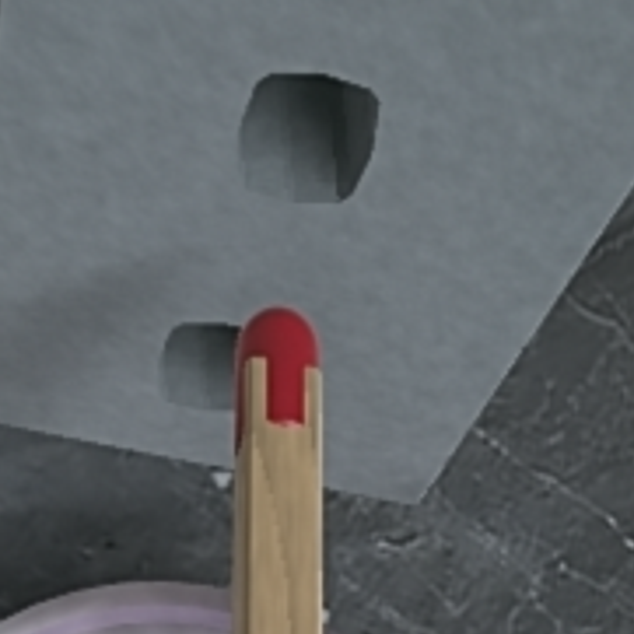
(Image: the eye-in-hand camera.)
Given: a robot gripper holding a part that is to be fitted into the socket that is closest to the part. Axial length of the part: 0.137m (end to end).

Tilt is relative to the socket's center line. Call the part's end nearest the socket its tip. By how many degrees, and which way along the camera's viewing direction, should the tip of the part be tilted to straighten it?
2° toward the camera
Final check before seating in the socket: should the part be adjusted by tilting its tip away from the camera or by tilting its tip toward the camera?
It should be adjusted by tilting its tip 2° toward the camera.
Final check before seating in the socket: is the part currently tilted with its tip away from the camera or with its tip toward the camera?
It is tilted with its tip 2° away from the camera.
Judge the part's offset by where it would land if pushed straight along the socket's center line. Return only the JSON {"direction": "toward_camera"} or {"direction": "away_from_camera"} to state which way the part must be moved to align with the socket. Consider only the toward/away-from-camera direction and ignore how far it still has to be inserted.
{"direction": "toward_camera"}
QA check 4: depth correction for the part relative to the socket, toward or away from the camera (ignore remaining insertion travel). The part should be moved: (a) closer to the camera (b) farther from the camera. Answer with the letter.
a
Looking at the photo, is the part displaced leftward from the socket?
Yes
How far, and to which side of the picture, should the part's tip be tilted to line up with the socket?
3° to the left
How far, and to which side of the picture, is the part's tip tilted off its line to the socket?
3° to the right
